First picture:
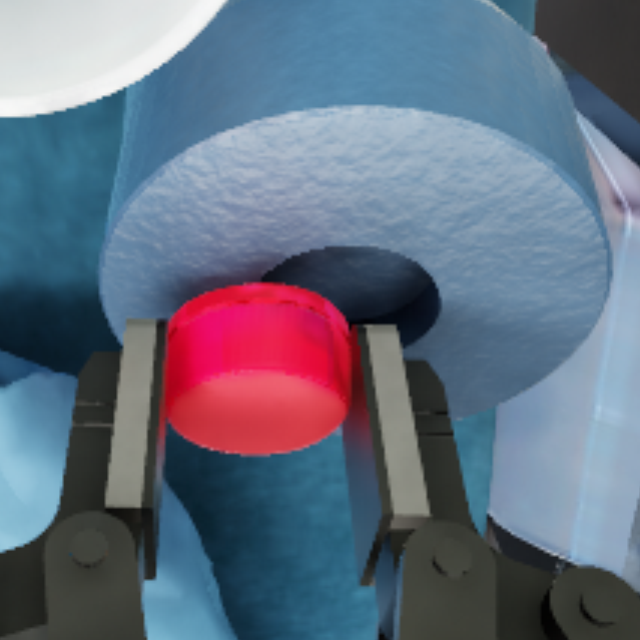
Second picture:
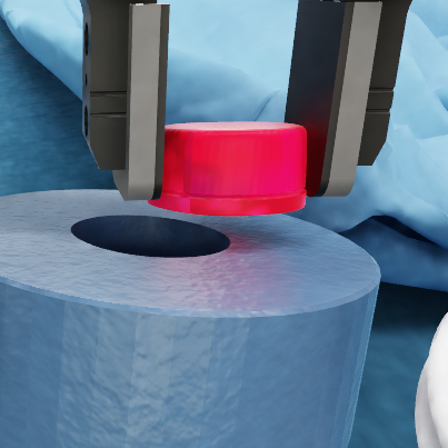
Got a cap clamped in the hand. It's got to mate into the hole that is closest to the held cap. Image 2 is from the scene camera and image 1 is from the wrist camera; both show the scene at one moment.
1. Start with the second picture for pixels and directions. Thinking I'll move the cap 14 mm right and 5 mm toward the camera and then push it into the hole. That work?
Not yet. That move goes the wrong way. Swing the cap's rear end 4 degrees right and 3 degrees toward the camera, pivoting on its leading end. Move the cap 14 mm left and 5 mm toward the camera. Then slide it straight in.
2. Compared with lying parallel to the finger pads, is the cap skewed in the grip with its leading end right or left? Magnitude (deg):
0 degrees
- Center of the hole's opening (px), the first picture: (345, 307)
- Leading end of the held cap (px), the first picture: (257, 335)
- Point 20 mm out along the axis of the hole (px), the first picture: (347, 402)
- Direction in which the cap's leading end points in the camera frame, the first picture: [0.03, -0.83, 0.56]
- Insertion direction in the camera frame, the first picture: [0.08, -0.78, 0.62]
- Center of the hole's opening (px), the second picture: (149, 234)
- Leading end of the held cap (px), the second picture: (224, 203)
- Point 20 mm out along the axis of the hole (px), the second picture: (158, 138)
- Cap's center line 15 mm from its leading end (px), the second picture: (227, 131)
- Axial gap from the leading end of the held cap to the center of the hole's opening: 7 mm
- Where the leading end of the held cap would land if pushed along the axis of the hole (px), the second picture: (220, 235)
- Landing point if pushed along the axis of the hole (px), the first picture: (259, 304)
